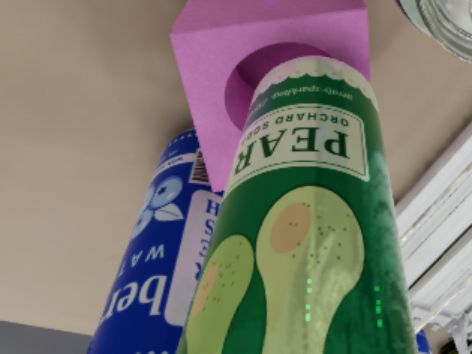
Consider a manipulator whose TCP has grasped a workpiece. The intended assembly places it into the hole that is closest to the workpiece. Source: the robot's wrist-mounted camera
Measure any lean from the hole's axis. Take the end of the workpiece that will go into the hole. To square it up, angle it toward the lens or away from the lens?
Away from the lens

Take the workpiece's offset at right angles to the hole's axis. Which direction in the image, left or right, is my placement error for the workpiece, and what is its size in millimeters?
Right, 12 mm

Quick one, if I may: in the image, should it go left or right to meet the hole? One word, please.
left

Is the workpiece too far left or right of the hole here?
right

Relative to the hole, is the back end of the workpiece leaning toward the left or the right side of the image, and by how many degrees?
Toward the left side, 9 degrees

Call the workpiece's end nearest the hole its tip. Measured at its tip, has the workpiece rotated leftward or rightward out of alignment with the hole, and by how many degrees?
Rightward, 9°
